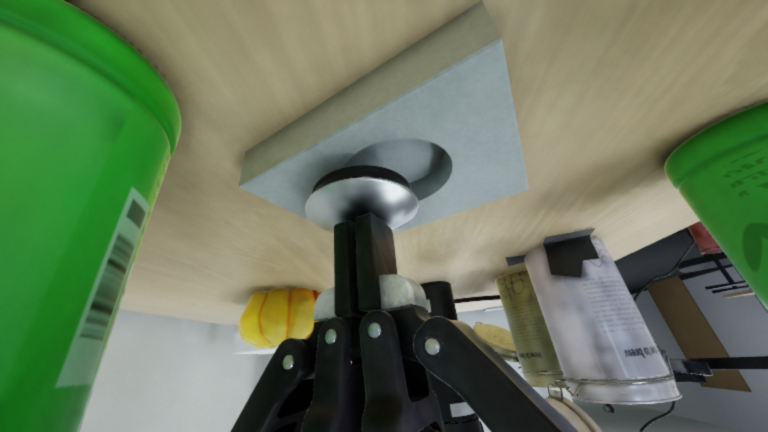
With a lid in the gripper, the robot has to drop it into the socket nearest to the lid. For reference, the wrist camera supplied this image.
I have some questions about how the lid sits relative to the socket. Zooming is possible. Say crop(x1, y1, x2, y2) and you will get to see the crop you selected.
crop(150, 30, 490, 370)
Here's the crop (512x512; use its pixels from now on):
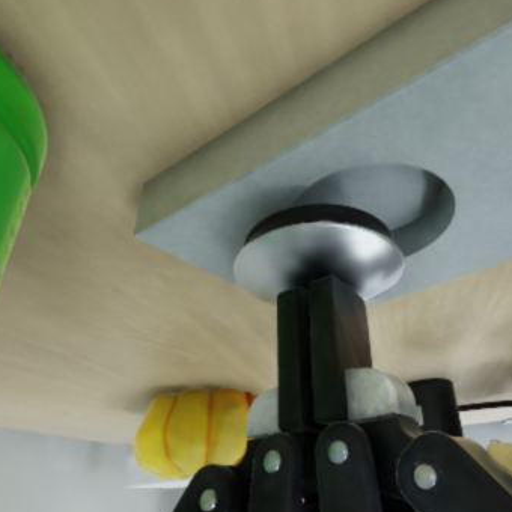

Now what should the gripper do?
Move the lid 17.3 mm to the right and 1.8 mm away from the viewer. Then slide it straight in.

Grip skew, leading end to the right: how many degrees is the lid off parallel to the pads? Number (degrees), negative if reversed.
0

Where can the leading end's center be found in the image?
[320, 251]

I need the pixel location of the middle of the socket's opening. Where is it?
[371, 223]

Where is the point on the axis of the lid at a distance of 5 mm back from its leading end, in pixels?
[320, 264]

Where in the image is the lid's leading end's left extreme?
[246, 258]

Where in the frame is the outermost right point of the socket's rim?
[454, 214]

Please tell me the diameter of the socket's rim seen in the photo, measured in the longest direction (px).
169

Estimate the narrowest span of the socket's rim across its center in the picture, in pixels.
100

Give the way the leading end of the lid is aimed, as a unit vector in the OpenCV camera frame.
[-0.08, -0.87, 0.48]

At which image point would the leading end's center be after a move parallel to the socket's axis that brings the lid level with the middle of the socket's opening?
[318, 226]

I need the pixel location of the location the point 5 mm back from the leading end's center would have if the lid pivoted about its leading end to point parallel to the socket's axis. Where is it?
[321, 264]
